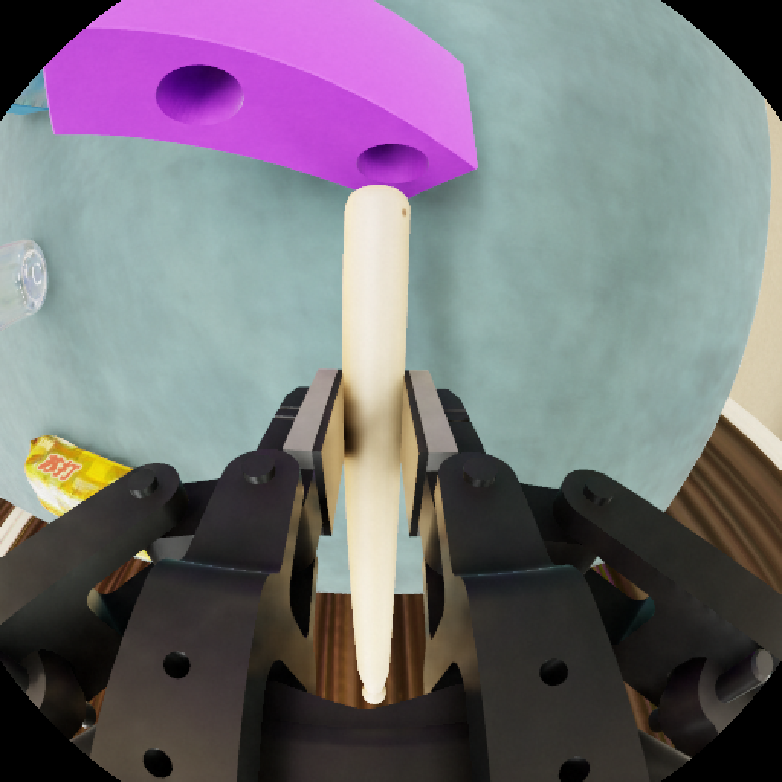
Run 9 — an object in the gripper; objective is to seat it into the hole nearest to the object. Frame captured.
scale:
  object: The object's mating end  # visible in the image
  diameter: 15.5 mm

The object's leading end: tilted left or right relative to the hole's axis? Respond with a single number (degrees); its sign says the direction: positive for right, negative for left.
0

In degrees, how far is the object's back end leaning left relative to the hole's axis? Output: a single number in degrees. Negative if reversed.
0

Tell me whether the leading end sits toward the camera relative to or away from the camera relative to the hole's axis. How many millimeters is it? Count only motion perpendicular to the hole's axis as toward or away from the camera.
10 mm toward

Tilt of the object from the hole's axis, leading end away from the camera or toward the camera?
Toward

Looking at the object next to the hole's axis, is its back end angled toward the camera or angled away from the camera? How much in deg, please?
12° away

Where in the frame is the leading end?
(378, 188)

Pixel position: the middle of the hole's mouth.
(392, 164)

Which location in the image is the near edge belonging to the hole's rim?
(394, 143)

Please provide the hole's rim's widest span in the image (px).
73

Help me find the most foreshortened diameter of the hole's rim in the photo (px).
40

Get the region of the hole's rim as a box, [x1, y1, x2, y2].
[356, 143, 429, 183]

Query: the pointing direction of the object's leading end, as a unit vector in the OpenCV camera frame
[0.03, -0.96, -0.27]

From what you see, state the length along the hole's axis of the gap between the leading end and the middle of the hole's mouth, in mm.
15

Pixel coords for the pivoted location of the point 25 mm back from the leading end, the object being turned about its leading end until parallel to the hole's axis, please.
(375, 283)

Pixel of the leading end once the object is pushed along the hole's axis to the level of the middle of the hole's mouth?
(380, 143)

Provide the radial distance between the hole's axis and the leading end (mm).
11
